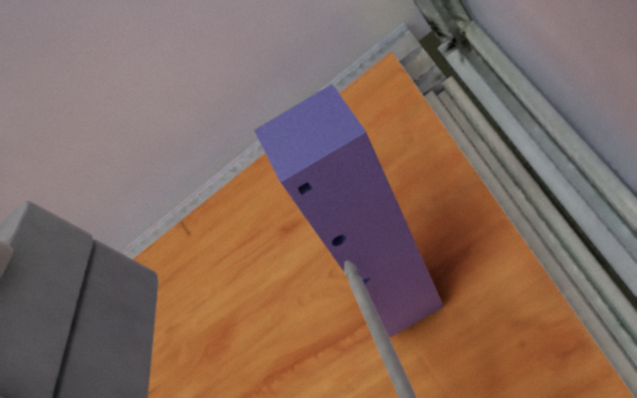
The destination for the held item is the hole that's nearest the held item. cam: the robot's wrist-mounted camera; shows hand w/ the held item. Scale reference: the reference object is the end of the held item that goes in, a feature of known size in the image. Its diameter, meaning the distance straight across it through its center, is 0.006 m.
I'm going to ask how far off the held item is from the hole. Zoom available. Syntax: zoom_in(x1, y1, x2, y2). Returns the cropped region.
zoom_in(280, 200, 410, 330)
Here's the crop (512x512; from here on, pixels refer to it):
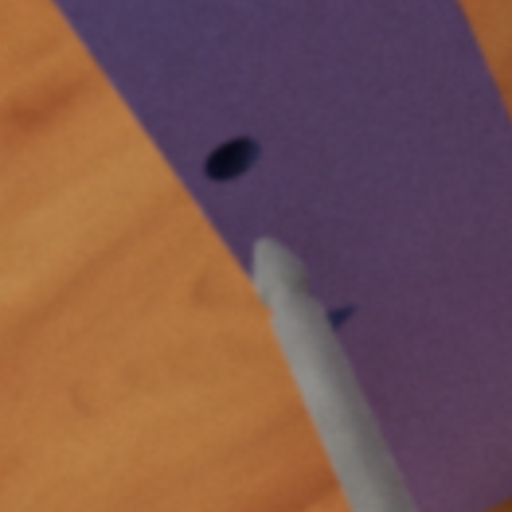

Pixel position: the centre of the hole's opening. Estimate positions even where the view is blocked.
(232, 159)

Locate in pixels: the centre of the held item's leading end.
(263, 243)

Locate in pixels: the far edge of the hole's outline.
(240, 174)

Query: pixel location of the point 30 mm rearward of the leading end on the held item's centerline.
(352, 441)

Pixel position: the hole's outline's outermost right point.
(259, 144)

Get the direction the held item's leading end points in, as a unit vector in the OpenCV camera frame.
[-0.27, -0.61, 0.74]

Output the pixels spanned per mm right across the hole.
8.1

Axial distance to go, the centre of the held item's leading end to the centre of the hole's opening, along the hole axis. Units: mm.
19.1 mm

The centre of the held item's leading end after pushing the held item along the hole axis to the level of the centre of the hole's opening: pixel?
(199, 124)

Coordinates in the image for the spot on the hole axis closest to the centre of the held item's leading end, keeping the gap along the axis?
(296, 276)

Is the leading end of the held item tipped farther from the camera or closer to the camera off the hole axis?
farther

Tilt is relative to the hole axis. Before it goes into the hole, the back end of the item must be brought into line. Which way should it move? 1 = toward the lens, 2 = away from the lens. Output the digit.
2

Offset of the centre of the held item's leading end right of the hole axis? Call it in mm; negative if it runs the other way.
-1.5

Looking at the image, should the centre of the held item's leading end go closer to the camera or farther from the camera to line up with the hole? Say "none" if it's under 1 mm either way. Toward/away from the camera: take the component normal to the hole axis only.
farther

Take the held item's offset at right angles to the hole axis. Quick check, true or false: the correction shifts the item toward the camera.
False

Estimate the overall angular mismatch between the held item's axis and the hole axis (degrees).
9.0°
